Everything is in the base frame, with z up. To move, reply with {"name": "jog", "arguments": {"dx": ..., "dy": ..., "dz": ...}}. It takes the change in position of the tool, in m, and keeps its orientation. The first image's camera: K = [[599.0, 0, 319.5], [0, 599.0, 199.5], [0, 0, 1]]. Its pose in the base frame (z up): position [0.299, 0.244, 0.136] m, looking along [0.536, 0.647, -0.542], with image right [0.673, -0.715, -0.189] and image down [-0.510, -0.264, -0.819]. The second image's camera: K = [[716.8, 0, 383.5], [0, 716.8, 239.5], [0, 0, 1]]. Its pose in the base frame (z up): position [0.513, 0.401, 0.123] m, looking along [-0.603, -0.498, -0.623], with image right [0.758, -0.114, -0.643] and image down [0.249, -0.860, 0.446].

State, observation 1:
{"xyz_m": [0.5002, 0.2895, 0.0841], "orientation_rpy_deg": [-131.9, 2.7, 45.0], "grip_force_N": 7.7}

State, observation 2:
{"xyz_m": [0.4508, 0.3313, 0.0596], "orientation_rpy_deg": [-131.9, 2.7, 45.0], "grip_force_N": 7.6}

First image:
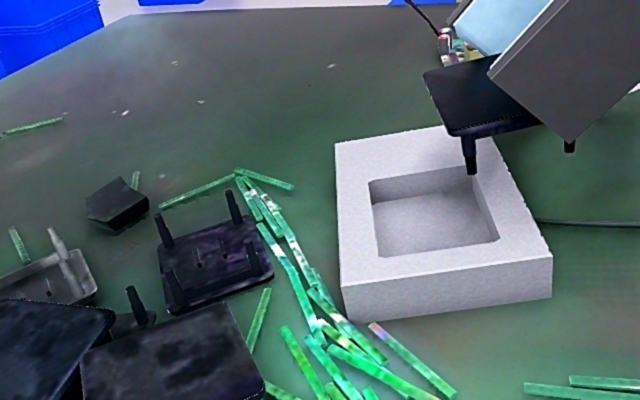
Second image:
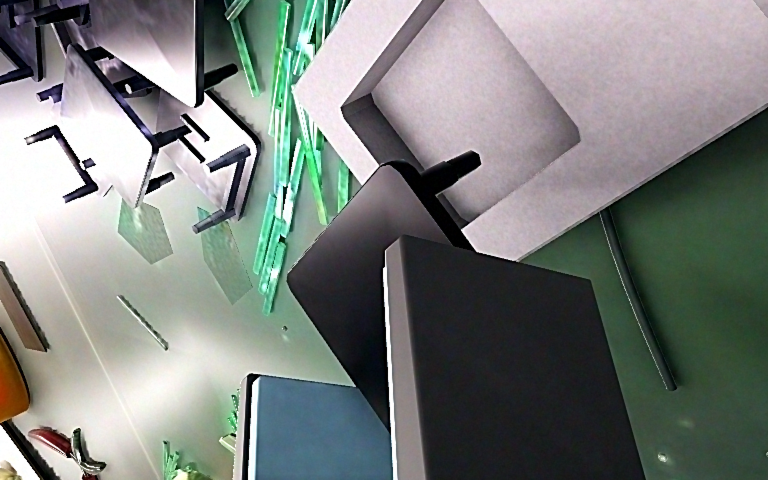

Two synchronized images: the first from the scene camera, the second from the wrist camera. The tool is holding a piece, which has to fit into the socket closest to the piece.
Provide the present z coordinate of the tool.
0.0596

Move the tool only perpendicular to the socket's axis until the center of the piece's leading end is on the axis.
{"name": "jog", "arguments": {"dx": -0.0193, "dy": 0.0177, "dz": 0.0000}}

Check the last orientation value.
[-131.9, 2.7, 45.0]

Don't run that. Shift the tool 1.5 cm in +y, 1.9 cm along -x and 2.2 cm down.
{"name": "jog", "arguments": {"dx": -0.0190, "dy": 0.0150, "dz": -0.0220}}

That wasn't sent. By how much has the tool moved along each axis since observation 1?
[-0.0494, 0.0418, -0.0245]
